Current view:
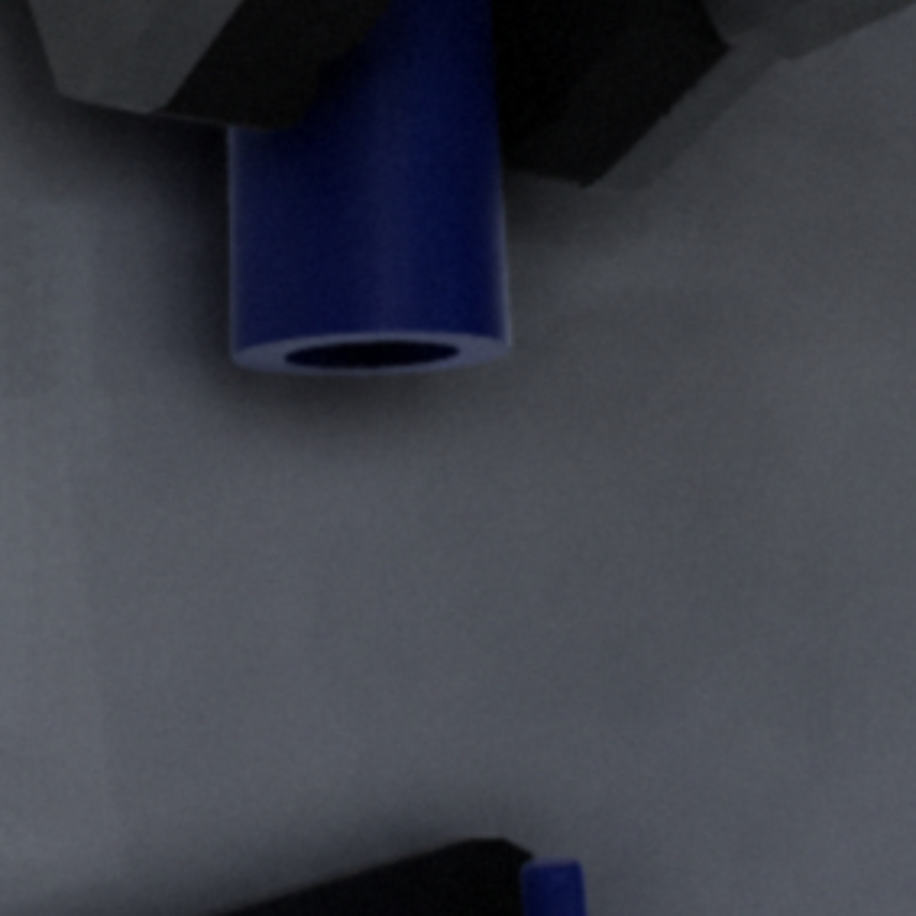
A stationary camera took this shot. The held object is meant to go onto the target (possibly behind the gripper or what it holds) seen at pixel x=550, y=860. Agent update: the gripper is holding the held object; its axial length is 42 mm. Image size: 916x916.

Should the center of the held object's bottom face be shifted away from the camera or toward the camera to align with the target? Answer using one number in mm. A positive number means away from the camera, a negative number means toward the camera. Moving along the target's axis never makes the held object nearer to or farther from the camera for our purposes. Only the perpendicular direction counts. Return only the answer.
-3.1
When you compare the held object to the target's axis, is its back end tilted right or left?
right
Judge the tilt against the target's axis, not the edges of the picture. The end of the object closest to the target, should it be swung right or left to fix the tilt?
It should be swung right.
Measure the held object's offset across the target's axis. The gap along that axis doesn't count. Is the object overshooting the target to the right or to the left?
left
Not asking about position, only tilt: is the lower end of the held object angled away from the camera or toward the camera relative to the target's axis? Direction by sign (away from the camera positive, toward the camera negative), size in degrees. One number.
-6
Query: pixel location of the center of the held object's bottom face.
[371, 355]
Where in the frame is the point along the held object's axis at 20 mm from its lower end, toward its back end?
[360, 60]
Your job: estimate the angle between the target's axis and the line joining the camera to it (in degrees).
77°
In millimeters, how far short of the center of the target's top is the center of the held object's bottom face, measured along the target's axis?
35.4 mm
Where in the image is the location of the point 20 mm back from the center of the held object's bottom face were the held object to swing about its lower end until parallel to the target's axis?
[333, 55]
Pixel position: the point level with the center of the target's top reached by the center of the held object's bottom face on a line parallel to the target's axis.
[435, 864]
